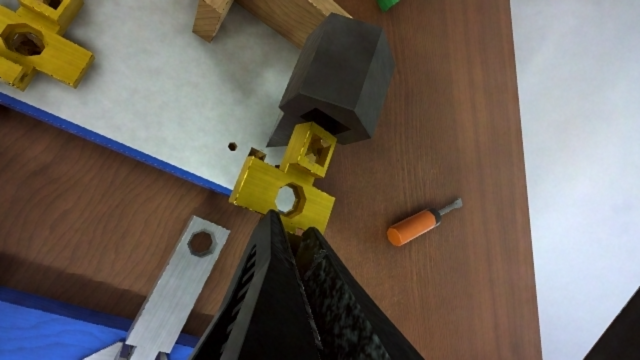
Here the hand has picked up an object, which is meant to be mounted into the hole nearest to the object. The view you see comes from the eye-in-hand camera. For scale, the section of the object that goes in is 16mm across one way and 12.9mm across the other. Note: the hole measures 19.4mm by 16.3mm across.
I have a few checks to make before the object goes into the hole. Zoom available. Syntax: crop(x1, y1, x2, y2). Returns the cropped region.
crop(230, 70, 410, 250)
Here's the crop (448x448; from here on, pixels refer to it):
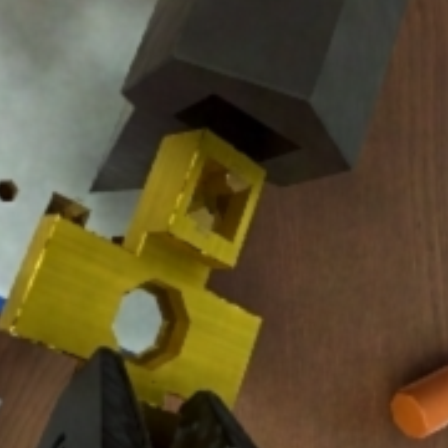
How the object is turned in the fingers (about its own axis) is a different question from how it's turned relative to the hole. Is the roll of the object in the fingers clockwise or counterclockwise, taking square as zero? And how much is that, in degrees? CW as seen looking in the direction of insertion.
11° clockwise
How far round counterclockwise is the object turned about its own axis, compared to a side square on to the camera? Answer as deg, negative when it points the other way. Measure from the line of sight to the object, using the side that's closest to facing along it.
-33
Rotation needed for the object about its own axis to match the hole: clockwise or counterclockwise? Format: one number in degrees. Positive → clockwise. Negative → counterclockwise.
-10
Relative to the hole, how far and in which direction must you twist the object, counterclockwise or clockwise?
Twist it 10° counterclockwise.
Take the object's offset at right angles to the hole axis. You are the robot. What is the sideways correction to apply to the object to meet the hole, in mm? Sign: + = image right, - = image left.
+2.1 mm
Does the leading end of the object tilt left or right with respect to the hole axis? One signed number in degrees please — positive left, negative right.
0
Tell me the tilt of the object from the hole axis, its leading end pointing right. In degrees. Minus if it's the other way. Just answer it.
0
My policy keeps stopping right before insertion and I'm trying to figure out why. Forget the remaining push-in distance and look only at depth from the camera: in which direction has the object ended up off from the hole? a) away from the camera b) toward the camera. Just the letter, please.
a
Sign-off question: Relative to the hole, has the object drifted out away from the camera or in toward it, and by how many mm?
Out away from the camera, 4.6 mm
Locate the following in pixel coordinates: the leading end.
(215, 153)
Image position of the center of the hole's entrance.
(235, 131)
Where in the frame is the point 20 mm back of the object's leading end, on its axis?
(179, 251)
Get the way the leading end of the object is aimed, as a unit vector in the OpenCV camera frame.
[0.32, -0.92, 0.22]
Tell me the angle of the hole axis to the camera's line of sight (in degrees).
66
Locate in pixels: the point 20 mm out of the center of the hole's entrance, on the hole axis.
(199, 231)
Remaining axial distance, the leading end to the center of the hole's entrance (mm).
3.3 mm
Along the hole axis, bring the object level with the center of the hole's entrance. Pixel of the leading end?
(221, 137)
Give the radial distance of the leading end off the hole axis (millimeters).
5.1
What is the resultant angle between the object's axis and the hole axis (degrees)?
1
